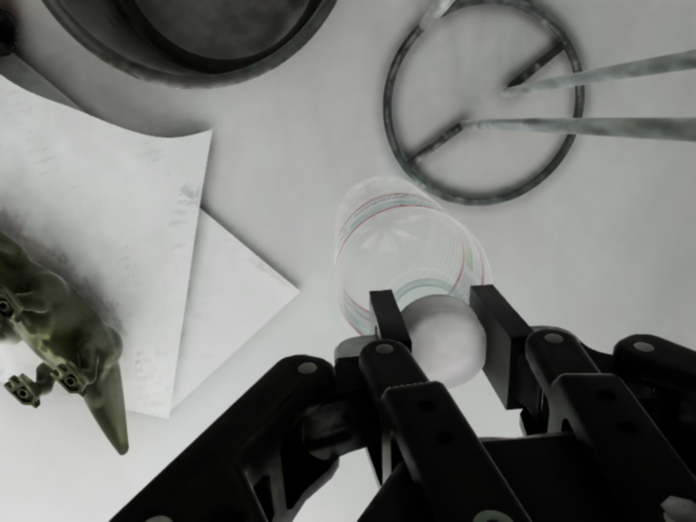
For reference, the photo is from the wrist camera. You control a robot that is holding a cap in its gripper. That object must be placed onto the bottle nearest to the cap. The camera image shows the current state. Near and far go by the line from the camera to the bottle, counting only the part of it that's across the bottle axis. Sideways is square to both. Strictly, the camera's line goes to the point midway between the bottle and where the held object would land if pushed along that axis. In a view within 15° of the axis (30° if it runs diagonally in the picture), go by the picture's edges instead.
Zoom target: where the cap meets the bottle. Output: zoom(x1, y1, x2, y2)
zoom(330, 250, 510, 430)
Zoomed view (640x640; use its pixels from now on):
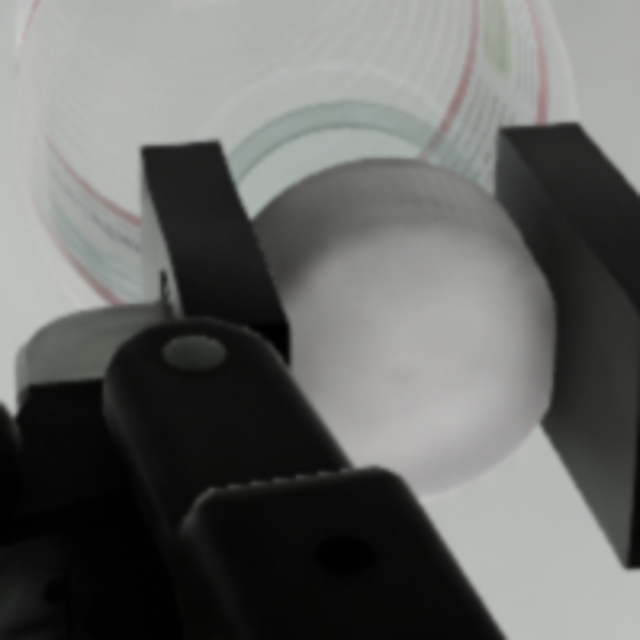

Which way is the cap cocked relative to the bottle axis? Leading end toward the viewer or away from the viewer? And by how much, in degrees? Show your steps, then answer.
Leading end at (374, 303)
10 mm back along its center line: (400, 362)
If it were straight, that would be at (396, 352)
The difference has a component of 10.2 px away from the viewer
At about 11.25 px/mm, that's 10.2 / 11.25 = 0.9 mm
Its tail end leans asin(0.9 / 10) = 5° that way, so its leading end points toward the viewer
So: 5° toward

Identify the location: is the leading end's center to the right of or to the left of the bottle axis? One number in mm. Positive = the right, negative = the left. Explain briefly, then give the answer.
Leading end at (374, 303), bottle at (344, 250)
Gap along the axis ≈ 12.9 mm
Pushed straight on, it lands at (349, 249)
Its miss has a component of 5.4 px to the right
Scale that way ≈ 10.78 px/mm
Offset = 5.4 / 10.78 = 0.5 mm
So: +0.5
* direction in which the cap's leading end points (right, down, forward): [-0.06, -0.34, 0.94]
